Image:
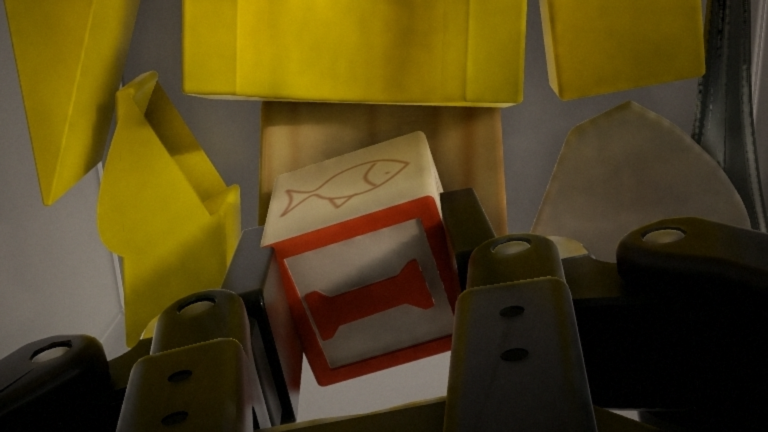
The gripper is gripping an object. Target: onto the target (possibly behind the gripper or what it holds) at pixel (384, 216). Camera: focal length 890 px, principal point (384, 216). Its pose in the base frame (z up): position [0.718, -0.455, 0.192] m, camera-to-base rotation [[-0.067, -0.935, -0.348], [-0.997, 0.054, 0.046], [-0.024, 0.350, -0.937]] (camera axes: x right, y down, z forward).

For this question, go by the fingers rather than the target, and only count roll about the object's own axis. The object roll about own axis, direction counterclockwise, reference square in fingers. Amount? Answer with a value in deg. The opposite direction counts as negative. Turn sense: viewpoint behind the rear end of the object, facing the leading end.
8
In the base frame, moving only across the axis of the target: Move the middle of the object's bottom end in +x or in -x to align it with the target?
-x
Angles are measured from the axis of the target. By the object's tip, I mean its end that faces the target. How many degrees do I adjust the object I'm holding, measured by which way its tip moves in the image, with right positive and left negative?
2°
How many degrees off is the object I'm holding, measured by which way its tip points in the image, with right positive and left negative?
-2°
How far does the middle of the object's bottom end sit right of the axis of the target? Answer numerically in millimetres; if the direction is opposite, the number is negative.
-3
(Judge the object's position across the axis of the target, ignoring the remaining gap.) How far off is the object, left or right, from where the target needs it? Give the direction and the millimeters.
3 mm left
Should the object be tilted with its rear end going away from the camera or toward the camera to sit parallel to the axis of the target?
toward
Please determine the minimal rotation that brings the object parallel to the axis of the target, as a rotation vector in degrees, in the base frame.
[-1, 5, 0]
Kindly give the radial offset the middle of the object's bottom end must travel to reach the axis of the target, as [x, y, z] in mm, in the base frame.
[-4.8, -1.9, 0.0]
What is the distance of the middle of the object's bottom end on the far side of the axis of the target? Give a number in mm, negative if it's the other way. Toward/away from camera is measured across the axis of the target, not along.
-5
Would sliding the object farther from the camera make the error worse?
No
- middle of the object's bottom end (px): (372, 218)
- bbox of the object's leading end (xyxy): [272, 127, 467, 301]
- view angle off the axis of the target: 21°
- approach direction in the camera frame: [0.02, -0.35, 0.94]
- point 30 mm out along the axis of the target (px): (381, 273)
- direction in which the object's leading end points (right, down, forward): [-0.01, -0.43, 0.90]
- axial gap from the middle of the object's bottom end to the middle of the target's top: 14 mm
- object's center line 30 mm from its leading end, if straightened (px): (365, 281)
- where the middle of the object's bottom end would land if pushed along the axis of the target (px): (374, 195)
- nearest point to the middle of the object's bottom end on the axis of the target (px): (383, 240)
